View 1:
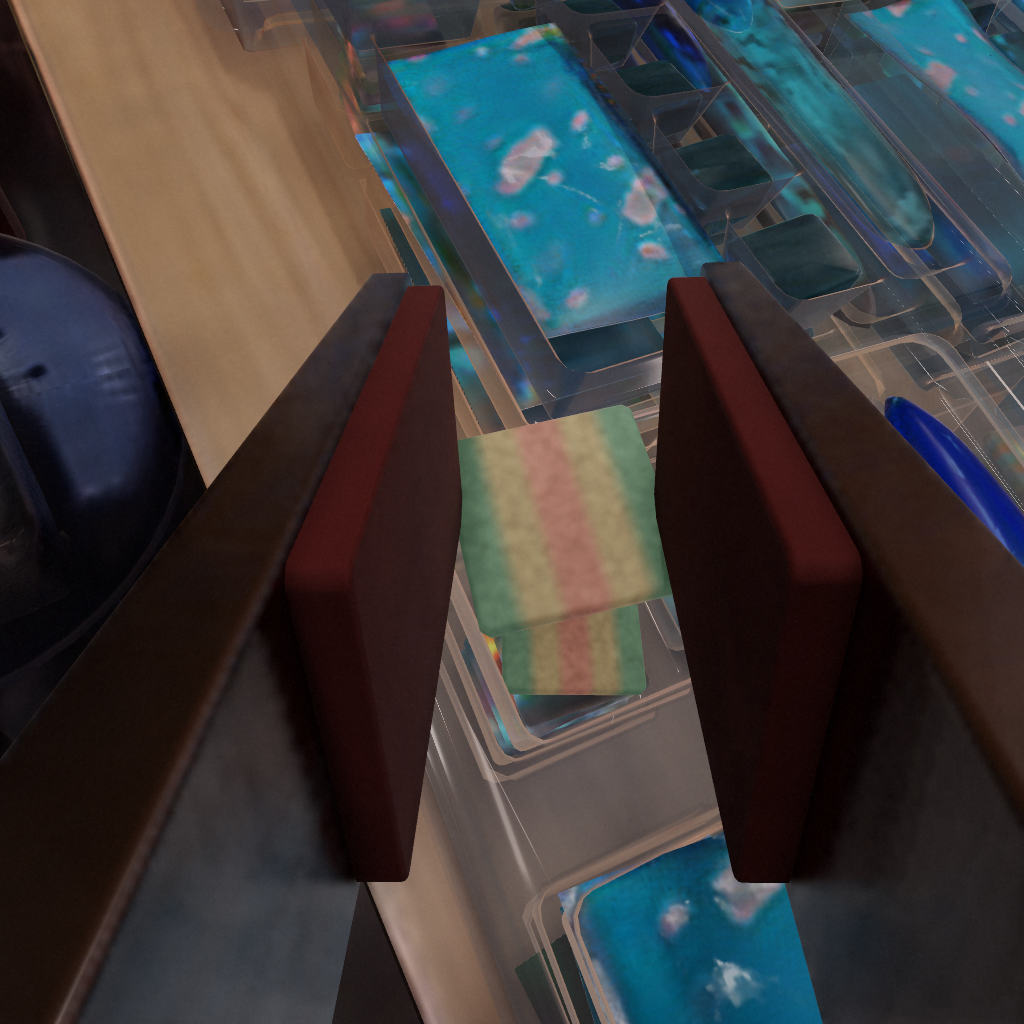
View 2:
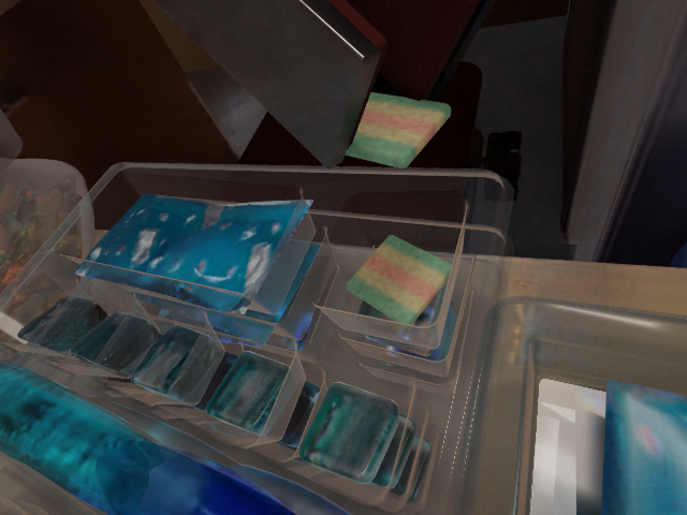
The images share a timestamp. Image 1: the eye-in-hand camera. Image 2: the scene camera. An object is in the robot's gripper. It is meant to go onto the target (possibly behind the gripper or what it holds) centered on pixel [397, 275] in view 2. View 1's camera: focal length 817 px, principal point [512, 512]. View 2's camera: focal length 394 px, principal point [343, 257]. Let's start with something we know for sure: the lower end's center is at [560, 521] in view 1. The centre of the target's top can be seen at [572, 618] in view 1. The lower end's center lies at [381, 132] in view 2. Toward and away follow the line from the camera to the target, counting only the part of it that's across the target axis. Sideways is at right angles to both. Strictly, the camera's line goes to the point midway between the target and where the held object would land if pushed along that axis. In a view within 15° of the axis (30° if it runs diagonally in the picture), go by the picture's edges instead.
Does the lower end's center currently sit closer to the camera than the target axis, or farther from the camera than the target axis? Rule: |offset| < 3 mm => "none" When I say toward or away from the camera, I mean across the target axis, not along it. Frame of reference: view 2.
farther
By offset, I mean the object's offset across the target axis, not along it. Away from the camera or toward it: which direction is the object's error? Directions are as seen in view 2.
Away from the camera.
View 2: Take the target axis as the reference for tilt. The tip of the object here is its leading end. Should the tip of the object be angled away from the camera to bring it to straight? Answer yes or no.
yes
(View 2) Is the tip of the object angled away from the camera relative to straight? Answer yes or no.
no
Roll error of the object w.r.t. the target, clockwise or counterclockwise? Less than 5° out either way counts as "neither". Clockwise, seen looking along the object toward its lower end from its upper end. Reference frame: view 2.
counterclockwise
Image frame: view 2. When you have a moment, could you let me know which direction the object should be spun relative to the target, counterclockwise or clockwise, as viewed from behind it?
Clockwise
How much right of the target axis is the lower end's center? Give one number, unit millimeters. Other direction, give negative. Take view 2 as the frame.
5.9
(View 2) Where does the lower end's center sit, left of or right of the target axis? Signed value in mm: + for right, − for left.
5.9
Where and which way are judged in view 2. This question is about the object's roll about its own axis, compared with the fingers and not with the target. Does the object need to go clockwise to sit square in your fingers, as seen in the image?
Yes
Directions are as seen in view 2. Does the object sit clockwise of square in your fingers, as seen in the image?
No
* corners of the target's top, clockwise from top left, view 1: [499, 548], [633, 553], [649, 692], [504, 691]
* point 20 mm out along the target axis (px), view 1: [608, 563]
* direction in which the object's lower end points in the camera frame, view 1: [0.04, 0.48, 0.88]
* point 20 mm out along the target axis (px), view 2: [381, 228]
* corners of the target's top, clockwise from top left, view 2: [390, 232], [455, 264], [406, 326], [343, 285]
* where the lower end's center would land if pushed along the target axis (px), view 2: [410, 242]
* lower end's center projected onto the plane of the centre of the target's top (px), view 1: [503, 639]
